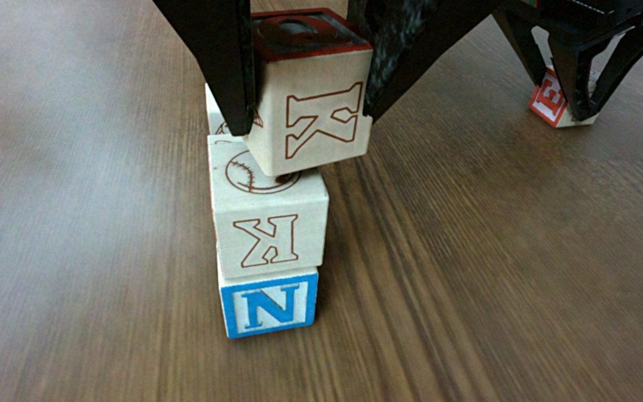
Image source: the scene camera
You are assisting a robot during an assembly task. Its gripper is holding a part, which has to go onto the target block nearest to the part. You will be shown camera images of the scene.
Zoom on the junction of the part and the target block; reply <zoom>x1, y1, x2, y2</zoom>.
<zoom>130, 0, 430, 300</zoom>
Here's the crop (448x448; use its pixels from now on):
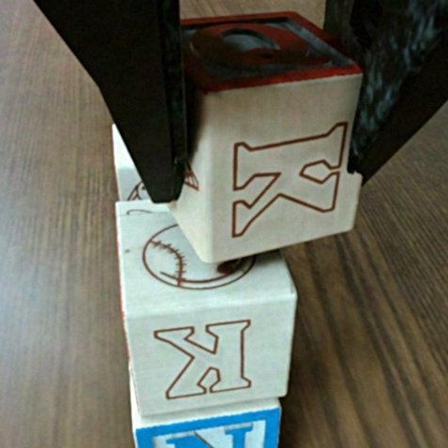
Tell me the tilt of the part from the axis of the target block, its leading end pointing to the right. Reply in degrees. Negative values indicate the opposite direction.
-0.6
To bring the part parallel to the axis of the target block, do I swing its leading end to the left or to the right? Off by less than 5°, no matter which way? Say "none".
none
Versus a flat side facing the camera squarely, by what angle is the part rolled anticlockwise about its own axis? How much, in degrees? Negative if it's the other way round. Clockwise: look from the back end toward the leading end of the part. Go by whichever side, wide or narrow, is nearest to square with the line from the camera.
25.9
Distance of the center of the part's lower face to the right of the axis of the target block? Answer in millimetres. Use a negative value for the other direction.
9
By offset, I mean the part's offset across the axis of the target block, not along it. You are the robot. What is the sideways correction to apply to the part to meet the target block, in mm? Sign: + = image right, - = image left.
-9 mm
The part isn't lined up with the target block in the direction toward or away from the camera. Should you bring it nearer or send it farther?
Nearer
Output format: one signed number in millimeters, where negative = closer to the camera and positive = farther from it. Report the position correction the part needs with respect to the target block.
-7
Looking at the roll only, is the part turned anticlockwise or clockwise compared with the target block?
Anticlockwise
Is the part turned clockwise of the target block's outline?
No.
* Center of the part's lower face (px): x=249, y=204
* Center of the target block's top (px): x=201, y=249
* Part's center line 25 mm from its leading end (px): x=254, y=73
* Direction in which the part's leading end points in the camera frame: [-0.08, 0.75, 0.66]
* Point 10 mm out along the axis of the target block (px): x=199, y=204
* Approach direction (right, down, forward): [-0.07, 0.74, 0.67]
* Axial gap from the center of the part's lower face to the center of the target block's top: 6 mm
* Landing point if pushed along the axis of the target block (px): x=248, y=229
